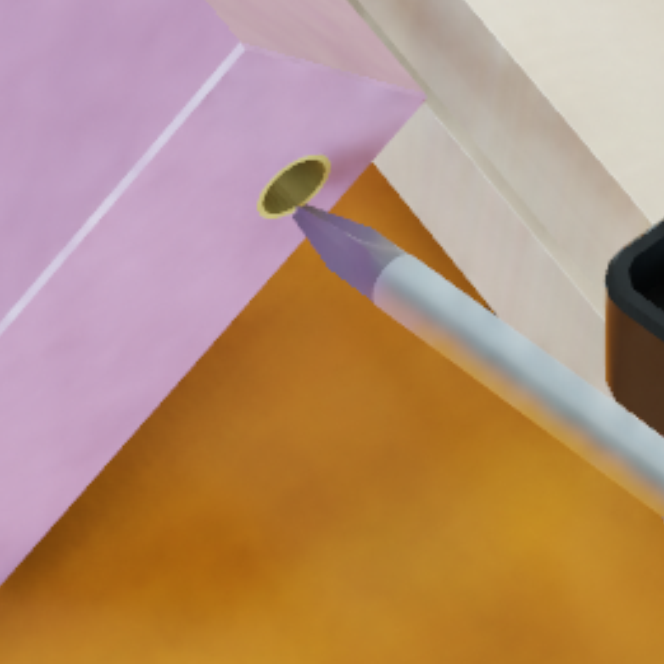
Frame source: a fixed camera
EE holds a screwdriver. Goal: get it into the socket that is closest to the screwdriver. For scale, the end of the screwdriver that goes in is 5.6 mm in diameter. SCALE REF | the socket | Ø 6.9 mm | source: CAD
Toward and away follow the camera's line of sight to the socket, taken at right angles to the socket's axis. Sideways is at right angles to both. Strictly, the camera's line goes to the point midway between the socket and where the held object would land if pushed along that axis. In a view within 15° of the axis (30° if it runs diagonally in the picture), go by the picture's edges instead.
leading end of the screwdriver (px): x=298, y=210
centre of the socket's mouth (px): x=293, y=186
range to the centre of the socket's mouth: 45.0 cm
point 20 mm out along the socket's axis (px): x=416, y=337
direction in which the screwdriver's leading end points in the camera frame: [-0.66, -0.50, 0.56]
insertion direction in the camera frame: [-0.55, -0.69, 0.47]
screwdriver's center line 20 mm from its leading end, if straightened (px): x=422, y=363
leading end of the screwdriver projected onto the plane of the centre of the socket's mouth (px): x=276, y=183
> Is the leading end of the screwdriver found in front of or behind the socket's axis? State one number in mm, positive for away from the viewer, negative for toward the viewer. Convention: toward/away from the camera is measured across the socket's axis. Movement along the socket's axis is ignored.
-2.6
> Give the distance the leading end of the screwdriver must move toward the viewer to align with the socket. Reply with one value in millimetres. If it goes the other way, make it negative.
-2.6
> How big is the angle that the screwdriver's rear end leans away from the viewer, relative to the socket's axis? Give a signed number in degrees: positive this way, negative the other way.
-7
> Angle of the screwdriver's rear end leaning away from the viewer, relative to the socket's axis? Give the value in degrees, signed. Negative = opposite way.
-7
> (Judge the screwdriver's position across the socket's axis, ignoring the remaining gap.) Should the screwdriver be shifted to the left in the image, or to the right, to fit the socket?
It should be shifted to the right.
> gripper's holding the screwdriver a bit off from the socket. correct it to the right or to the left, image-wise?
to the right
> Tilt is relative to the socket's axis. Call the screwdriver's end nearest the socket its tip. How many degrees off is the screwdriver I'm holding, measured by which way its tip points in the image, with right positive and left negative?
-12°
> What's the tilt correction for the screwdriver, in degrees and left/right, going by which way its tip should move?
12° right
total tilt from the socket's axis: 14°
